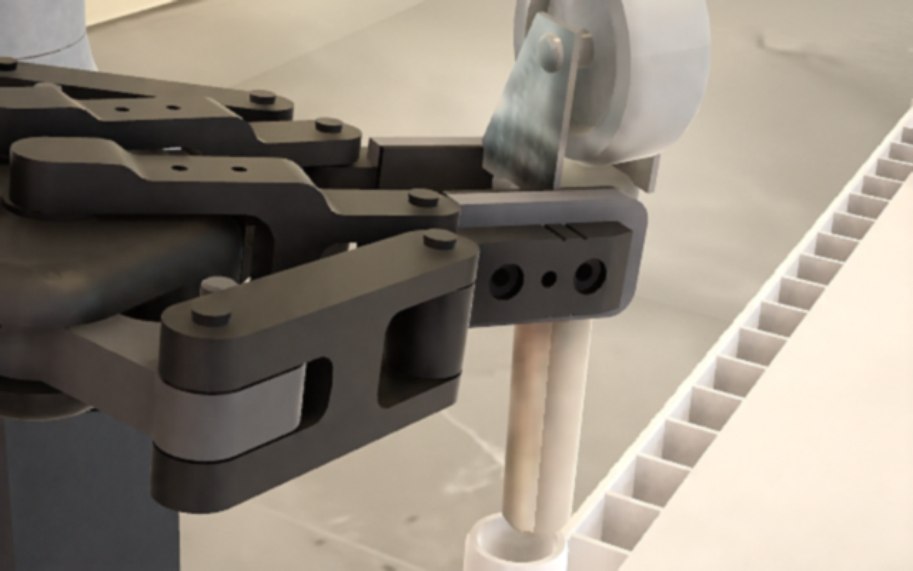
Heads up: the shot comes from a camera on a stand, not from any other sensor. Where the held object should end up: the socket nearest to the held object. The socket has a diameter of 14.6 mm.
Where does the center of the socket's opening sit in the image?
(517, 538)
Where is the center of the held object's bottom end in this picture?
(533, 523)
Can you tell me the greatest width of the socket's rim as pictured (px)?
78
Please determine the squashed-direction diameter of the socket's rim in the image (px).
44
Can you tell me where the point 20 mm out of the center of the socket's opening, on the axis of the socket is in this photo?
(525, 451)
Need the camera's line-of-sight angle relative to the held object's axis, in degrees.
57
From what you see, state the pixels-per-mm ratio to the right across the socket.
5.1
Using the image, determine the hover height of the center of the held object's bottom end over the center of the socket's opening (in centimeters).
0.31
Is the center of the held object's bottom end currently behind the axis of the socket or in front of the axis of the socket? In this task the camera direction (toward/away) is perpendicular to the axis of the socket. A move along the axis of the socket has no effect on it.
behind
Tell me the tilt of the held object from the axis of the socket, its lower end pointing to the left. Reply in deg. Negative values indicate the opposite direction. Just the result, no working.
0
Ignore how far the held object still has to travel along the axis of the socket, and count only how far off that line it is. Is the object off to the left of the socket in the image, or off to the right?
It's off to the right.
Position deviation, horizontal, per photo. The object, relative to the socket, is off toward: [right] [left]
Right
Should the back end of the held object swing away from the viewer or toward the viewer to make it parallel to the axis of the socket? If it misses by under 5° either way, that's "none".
none
